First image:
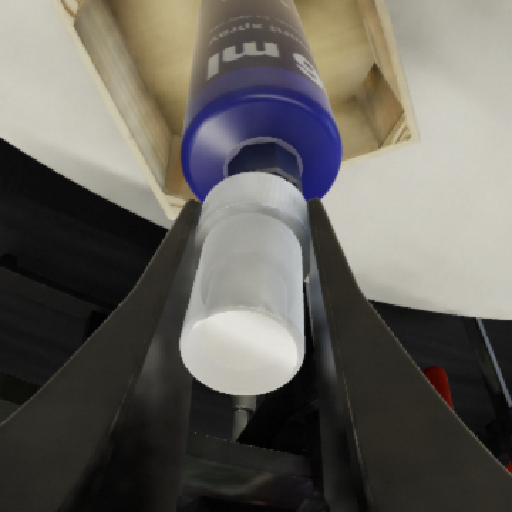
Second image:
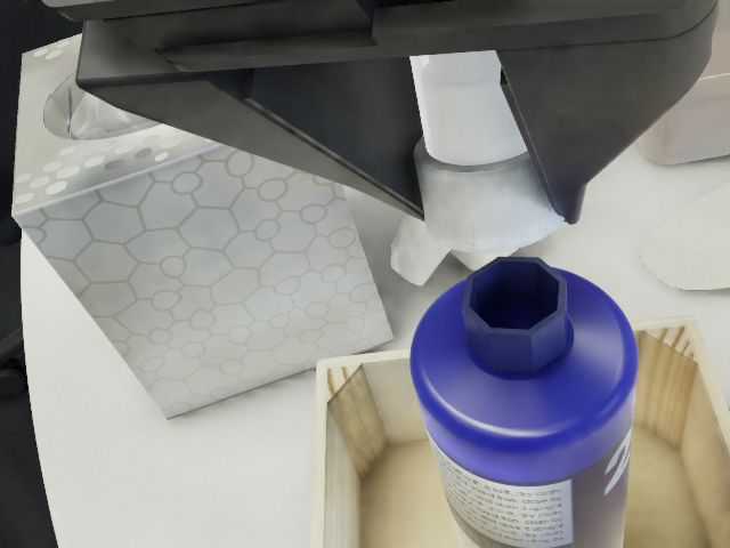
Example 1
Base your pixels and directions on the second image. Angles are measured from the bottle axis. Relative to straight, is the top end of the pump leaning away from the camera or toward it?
It leans 13 degrees away from the camera.
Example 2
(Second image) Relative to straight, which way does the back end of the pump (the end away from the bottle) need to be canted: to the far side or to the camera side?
Camera side
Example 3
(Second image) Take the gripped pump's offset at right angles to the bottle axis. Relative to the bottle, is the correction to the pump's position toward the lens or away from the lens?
Toward the lens
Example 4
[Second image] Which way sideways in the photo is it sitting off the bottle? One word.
left
